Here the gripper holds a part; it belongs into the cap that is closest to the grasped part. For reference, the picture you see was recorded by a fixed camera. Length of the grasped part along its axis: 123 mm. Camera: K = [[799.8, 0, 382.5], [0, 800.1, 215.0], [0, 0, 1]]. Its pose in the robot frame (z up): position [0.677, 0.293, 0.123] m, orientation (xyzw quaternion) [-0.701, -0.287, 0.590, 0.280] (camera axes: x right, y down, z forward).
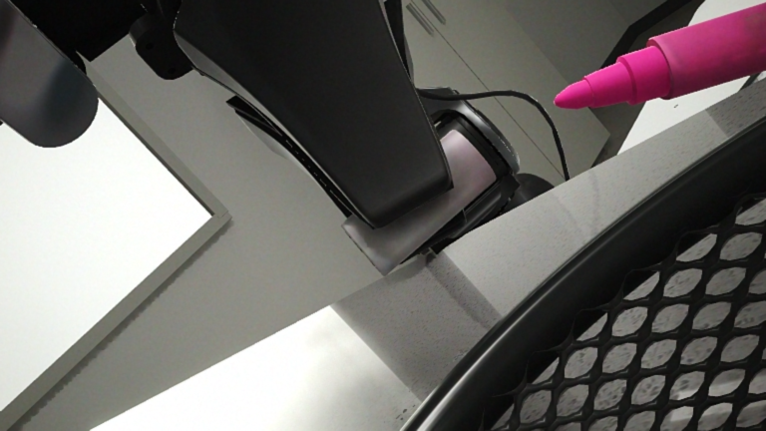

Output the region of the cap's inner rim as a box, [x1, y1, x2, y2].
[455, 134, 492, 176]
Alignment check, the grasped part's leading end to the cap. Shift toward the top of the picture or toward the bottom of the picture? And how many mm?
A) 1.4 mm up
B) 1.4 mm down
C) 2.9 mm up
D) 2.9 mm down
C
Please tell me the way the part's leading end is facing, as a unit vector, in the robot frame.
[-0.11, -0.90, 0.42]
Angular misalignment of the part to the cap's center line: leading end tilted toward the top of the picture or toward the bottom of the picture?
up
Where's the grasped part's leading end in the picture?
(554, 102)
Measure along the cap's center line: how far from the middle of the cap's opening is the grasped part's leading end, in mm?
22.3 mm
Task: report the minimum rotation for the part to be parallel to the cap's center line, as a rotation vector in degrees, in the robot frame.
[23, 0, 6]
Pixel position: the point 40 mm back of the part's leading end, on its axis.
(720, 52)
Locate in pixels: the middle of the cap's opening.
(473, 155)
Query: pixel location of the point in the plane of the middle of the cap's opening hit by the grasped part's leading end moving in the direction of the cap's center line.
(481, 165)
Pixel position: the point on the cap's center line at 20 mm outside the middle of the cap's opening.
(539, 99)
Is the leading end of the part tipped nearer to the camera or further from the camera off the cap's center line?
further
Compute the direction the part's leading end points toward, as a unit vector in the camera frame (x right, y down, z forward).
[-0.96, 0.29, -0.01]
